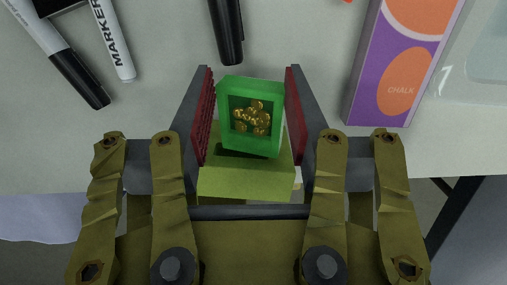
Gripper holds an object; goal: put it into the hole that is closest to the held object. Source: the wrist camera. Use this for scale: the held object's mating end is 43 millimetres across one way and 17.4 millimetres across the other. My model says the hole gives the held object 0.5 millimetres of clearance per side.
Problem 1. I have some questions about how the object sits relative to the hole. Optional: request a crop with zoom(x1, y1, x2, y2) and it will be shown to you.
zoom(190, 30, 320, 160)
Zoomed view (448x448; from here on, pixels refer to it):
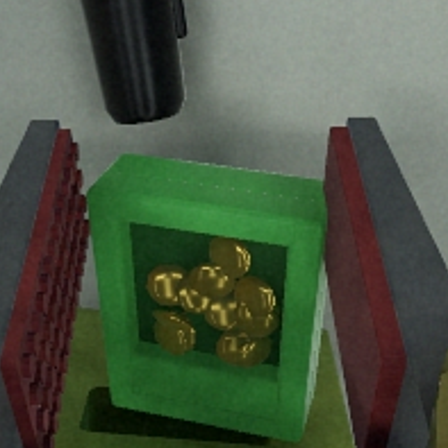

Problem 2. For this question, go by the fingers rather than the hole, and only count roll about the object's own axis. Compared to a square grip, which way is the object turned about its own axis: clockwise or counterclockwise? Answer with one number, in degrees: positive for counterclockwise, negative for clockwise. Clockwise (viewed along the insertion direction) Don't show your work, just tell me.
-17

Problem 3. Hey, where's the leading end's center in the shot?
(213, 401)

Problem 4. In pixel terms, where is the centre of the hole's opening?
(181, 415)

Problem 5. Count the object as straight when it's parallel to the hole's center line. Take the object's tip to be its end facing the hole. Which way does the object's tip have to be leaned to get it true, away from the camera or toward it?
Toward

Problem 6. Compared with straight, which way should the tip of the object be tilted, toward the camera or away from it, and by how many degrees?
Toward the camera, 10°

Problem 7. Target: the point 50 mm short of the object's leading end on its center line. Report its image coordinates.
(213, 203)

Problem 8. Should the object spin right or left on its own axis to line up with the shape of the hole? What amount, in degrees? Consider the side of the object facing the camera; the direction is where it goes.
right, 15°

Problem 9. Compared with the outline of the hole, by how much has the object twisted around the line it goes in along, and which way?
Clockwise, 15°.

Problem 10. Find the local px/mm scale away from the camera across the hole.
2.5

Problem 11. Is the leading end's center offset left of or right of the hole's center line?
right

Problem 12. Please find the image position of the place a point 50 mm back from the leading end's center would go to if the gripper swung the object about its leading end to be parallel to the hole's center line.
(237, 185)

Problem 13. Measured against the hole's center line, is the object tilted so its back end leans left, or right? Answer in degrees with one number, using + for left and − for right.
5

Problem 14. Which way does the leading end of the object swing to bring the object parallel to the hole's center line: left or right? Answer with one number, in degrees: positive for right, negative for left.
-5
